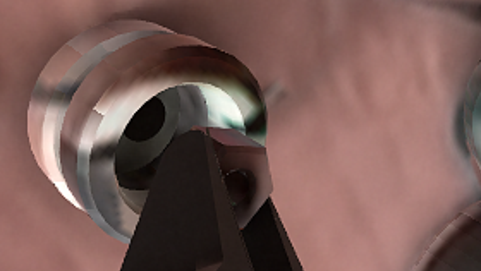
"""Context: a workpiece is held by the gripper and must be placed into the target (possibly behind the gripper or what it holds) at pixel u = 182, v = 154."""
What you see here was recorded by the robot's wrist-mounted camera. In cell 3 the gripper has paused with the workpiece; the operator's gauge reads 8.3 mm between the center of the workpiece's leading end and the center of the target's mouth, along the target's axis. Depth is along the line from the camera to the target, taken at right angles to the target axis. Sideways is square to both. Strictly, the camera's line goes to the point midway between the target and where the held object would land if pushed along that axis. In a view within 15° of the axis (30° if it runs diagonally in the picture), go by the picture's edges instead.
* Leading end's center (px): (201,165)
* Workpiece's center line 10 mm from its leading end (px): (236,190)
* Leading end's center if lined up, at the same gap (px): (206,173)
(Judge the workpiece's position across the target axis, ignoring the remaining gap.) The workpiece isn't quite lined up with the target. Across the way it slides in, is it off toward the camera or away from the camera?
toward
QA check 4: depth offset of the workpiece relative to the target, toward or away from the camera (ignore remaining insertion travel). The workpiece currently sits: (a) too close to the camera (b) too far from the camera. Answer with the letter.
a
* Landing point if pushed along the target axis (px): (176,146)
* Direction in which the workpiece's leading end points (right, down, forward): [-0.45, -0.34, 0.83]
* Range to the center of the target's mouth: 12.5 cm
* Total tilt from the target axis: 1°
